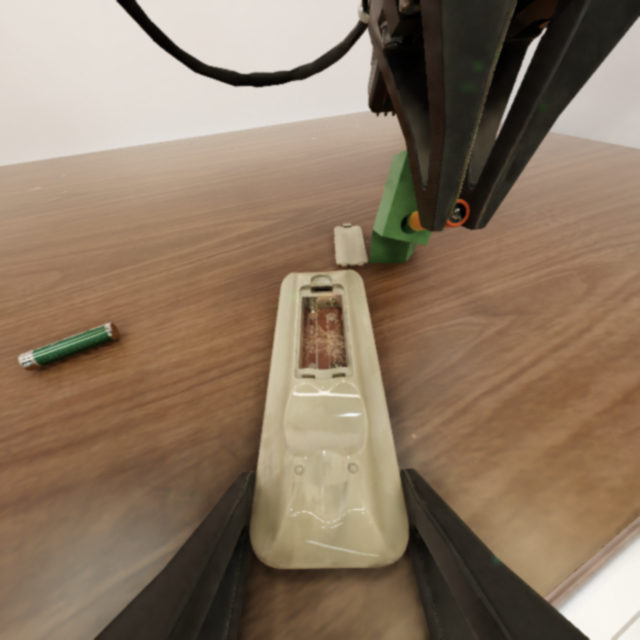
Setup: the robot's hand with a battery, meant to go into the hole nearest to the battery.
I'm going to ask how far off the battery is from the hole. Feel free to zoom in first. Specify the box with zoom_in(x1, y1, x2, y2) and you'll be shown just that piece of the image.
zoom_in(370, 170, 470, 270)
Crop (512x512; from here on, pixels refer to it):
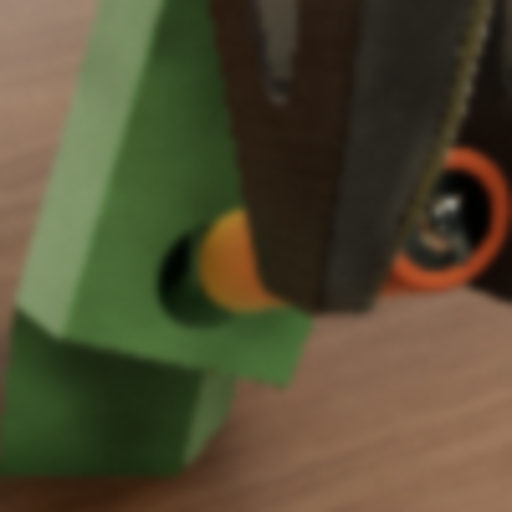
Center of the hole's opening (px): x=207, y=277
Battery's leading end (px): x=245, y=260
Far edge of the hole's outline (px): x=252, y=293
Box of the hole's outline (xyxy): [156, 224, 258, 329]
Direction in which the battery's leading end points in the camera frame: [0.01, -0.30, 0.95]
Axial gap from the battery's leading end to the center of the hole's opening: 3.6 mm
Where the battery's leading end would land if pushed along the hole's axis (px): x=234, y=257
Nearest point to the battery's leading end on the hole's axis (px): x=217, y=281
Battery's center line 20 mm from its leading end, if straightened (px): x=316, y=283
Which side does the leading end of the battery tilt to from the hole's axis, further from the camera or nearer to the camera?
Further
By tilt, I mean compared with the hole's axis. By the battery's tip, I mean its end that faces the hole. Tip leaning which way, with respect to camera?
Away from the camera.
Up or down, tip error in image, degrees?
Down 9.0°
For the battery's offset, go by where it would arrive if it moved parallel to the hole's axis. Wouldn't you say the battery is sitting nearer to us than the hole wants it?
No
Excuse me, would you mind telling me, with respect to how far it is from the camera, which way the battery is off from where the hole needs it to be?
Too far from the camera
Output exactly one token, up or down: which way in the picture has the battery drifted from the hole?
up
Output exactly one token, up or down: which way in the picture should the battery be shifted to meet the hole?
down
